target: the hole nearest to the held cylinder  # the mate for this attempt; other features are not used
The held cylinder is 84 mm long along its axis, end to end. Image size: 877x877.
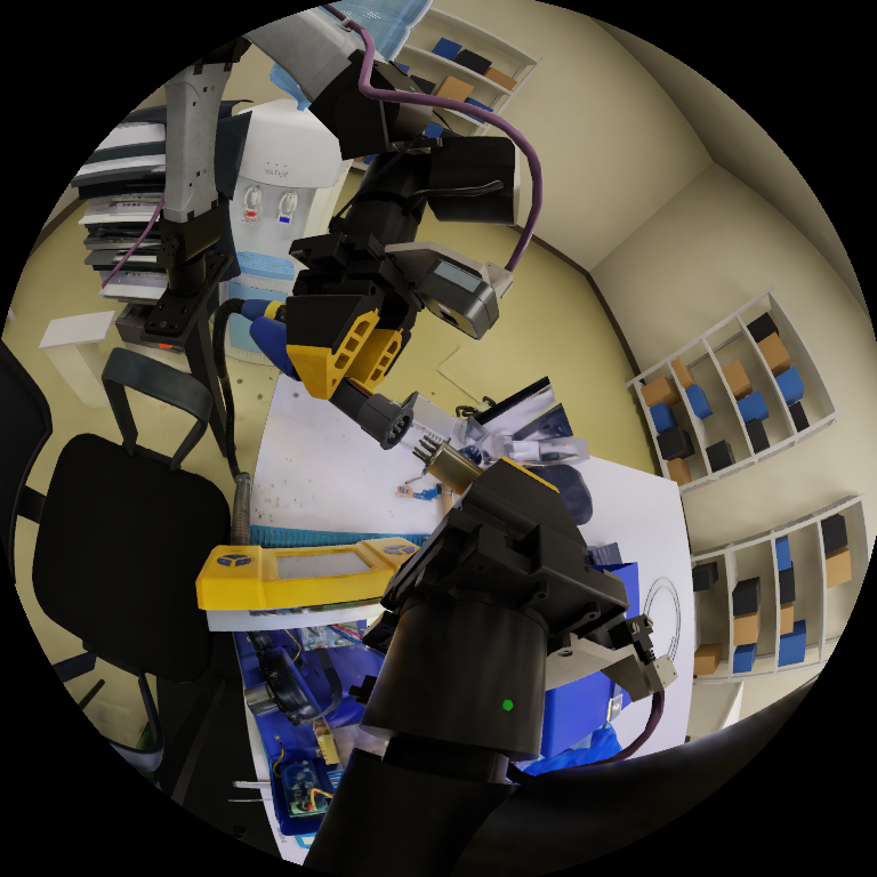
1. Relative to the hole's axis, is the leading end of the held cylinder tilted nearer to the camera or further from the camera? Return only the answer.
Nearer
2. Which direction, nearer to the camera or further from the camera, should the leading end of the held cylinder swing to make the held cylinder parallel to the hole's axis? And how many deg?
Further, 5°
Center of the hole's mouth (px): (398, 430)
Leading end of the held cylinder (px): (418, 443)
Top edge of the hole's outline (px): (409, 416)
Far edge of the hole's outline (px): (403, 433)
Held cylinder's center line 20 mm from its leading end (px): (445, 463)
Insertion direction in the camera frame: [-0.80, -0.56, 0.22]
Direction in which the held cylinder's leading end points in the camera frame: [-0.80, -0.58, 0.13]
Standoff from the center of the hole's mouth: 14.7 mm
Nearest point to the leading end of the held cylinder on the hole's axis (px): (417, 443)
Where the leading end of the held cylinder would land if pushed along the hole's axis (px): (400, 430)
